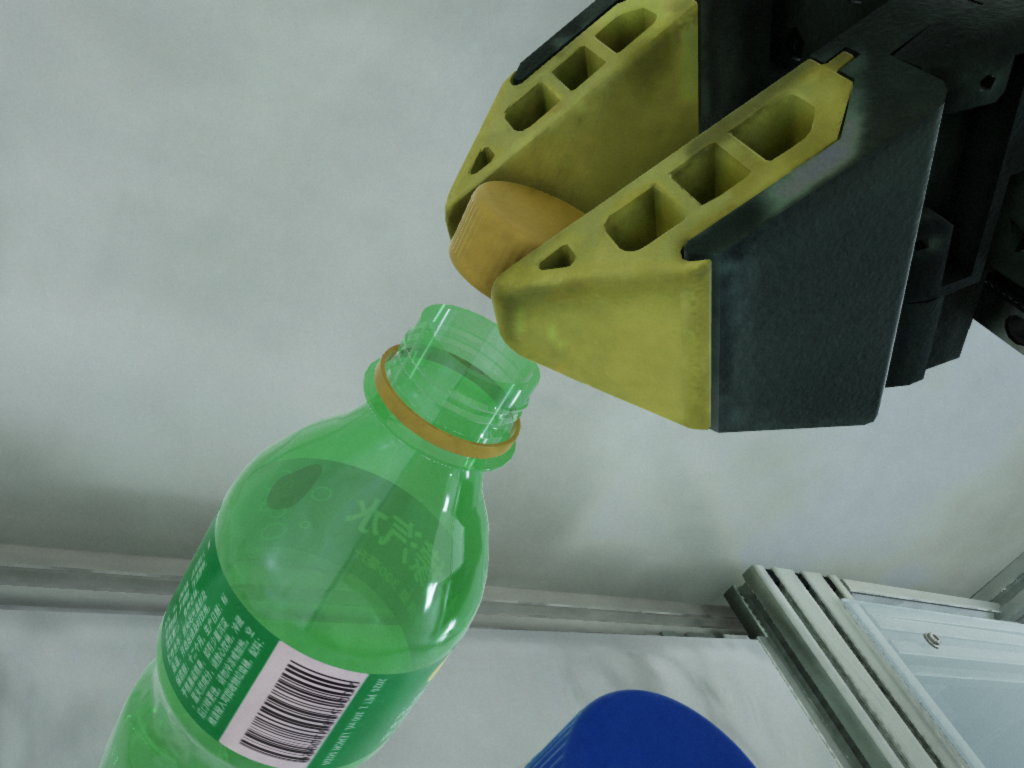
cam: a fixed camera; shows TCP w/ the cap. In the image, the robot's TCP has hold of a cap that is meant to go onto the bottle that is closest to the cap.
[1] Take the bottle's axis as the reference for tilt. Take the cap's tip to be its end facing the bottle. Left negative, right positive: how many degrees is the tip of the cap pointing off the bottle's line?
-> 5°
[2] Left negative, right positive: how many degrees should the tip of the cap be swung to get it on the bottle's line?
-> -5°
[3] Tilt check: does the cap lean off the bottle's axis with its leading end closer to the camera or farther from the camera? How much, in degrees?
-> 3 degrees farther
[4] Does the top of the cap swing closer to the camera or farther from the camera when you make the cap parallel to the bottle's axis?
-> farther
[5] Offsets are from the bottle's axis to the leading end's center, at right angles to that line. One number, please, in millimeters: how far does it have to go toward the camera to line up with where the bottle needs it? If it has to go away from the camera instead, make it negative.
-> +8.2 mm
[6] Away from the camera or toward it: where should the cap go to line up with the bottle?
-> Toward it
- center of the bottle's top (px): (482, 345)
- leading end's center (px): (523, 279)
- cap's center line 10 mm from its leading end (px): (546, 232)
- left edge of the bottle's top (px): (423, 309)
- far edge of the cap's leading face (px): (537, 255)
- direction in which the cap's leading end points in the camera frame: [-0.41, 0.77, 0.49]
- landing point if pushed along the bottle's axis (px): (491, 330)
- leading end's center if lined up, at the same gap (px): (514, 291)
